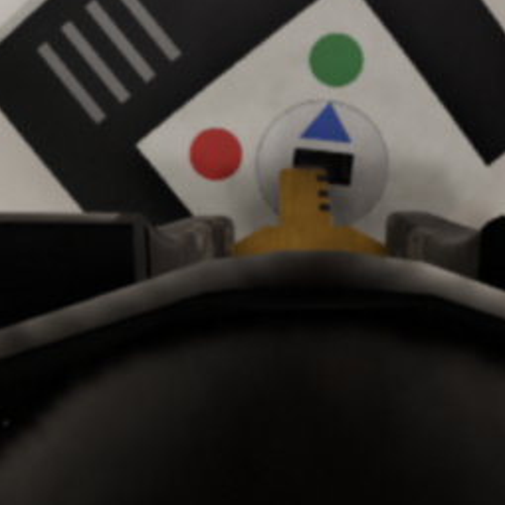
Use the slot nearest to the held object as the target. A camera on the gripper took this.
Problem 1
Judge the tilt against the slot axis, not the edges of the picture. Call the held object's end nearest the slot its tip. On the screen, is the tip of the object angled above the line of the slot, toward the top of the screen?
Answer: Yes
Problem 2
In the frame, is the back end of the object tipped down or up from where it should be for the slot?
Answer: down
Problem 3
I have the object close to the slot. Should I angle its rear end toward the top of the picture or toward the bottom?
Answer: Top
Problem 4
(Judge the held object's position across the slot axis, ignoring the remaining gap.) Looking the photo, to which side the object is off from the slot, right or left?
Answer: Left
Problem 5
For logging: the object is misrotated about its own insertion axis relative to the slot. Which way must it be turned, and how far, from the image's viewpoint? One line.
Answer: clockwise 6 degrees
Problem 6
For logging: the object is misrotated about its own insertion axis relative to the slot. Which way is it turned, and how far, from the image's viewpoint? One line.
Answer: counterclockwise 6 degrees
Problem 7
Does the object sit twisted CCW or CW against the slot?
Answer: It sits twisted 6° CCW.
